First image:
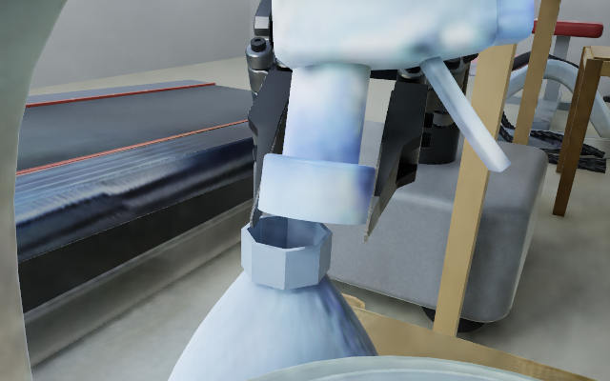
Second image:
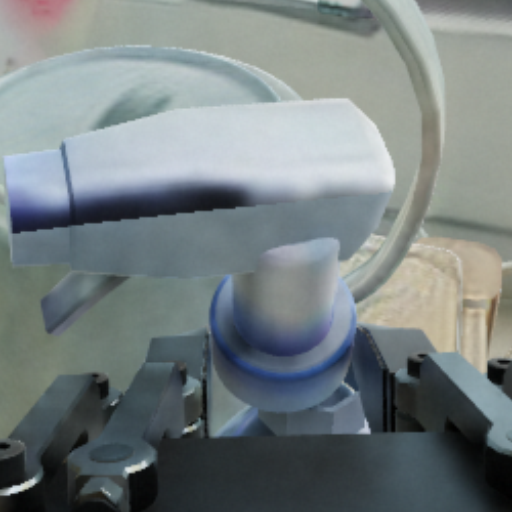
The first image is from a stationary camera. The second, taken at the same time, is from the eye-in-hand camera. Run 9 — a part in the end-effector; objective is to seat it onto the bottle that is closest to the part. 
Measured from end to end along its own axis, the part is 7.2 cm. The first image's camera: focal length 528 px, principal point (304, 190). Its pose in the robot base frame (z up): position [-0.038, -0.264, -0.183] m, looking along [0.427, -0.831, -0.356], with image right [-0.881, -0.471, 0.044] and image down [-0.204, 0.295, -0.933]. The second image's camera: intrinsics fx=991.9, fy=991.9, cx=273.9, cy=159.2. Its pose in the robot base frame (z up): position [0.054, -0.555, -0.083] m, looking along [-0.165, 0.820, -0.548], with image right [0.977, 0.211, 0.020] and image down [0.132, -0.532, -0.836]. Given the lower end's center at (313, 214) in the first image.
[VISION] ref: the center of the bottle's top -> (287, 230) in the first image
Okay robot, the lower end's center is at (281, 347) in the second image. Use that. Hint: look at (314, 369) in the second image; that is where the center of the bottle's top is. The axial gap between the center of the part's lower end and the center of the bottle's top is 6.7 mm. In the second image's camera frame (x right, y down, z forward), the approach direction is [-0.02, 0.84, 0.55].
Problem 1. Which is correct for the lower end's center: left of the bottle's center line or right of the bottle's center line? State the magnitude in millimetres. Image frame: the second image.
left, 8 mm
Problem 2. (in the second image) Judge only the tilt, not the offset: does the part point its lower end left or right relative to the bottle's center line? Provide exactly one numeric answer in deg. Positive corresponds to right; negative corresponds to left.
-1
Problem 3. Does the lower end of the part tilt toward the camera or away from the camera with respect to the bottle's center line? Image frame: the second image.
away
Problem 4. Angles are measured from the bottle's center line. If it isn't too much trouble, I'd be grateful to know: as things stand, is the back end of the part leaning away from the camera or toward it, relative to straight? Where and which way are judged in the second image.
Toward
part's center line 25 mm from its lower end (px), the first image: (324, 128)
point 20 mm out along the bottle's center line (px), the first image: (289, 167)
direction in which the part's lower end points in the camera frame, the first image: [-0.12, 0.99, 0.07]
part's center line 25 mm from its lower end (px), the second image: (284, 289)
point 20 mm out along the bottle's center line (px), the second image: (318, 304)
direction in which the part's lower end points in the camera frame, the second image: [-0.02, 0.63, 0.77]
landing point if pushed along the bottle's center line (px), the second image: (280, 368)
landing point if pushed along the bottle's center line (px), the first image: (312, 235)
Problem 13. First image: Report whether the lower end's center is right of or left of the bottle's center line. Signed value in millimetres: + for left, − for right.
-8
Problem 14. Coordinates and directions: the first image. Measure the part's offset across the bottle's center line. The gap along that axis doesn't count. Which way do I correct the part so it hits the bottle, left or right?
left
